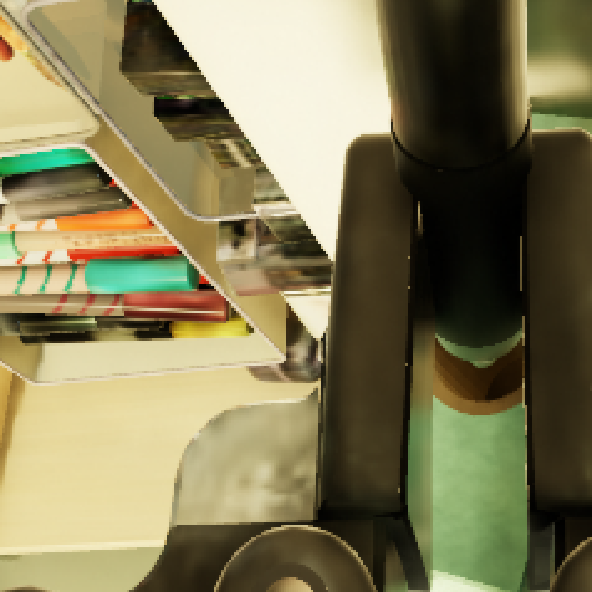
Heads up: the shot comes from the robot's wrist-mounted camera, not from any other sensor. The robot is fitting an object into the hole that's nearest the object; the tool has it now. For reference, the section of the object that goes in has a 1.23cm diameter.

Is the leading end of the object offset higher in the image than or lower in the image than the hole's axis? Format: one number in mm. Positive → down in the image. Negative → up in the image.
2.5
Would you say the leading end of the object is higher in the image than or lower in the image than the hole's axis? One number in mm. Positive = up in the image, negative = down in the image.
-2.5
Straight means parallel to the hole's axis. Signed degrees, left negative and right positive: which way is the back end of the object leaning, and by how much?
+15°
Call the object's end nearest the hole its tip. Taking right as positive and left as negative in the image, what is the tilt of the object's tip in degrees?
-15°
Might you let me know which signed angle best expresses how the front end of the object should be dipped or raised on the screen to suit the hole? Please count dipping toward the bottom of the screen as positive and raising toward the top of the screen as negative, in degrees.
-7°
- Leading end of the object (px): (482, 358)
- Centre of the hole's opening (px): (486, 347)
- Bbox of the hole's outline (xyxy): [432, 294, 541, 402]
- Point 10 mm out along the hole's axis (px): (459, 315)
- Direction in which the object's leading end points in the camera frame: [0.09, 0.56, 0.82]
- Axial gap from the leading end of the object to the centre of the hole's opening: 2.7 mm
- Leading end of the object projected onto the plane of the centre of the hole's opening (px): (489, 366)
